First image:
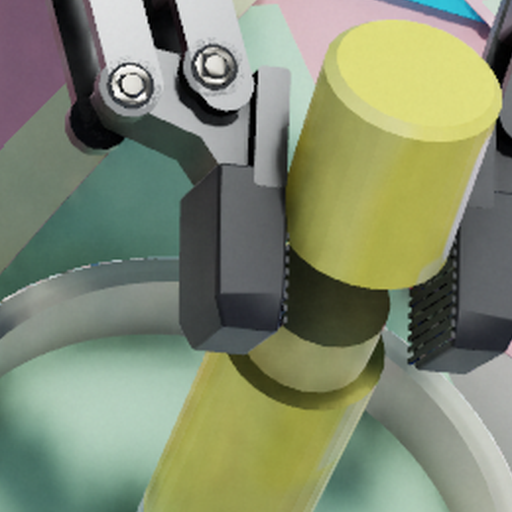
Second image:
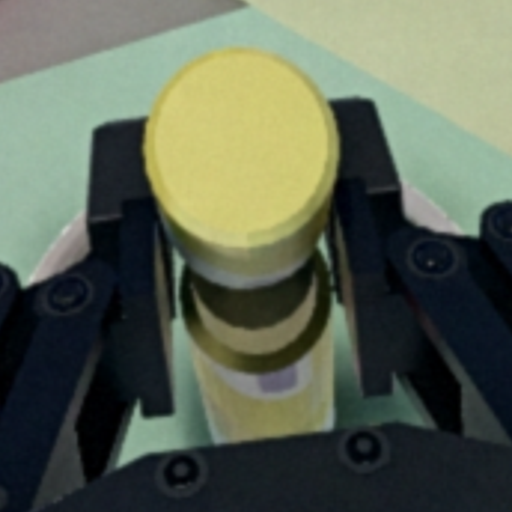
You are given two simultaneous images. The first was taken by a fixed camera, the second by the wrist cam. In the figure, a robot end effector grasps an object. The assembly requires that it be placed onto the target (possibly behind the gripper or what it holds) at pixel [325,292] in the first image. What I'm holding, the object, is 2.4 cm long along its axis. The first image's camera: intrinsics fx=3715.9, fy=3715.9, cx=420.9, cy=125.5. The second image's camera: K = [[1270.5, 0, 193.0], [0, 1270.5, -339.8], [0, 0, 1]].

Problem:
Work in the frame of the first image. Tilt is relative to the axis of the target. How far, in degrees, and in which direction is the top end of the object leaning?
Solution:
5° to the left
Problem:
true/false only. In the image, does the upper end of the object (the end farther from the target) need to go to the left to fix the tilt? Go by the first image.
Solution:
false
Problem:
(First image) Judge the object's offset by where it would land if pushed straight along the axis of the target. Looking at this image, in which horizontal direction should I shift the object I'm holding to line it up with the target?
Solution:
To the left.
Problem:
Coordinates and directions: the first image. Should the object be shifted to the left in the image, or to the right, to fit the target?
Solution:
It should be shifted to the left.
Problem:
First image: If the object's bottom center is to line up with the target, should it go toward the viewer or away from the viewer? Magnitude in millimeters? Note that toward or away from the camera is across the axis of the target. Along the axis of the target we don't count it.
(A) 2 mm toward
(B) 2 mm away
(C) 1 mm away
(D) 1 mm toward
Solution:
B
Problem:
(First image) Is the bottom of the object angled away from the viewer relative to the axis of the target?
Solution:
No
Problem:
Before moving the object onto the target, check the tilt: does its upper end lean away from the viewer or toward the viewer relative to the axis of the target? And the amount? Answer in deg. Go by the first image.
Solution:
Away, 8 deg
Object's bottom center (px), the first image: [364, 227]
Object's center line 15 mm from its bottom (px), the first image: [396, 131]
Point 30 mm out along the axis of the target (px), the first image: [398, 136]
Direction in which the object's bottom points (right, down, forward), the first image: [-0.25, 0.75, 0.62]
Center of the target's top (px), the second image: [251, 262]
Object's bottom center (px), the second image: [243, 194]
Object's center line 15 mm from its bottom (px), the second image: [242, 162]
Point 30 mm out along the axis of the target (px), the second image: [238, 161]
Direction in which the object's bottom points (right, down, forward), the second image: [0.05, 0.58, 0.81]
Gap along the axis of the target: 16 mm
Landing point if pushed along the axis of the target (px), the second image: [250, 244]
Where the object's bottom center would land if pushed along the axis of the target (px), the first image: [327, 307]
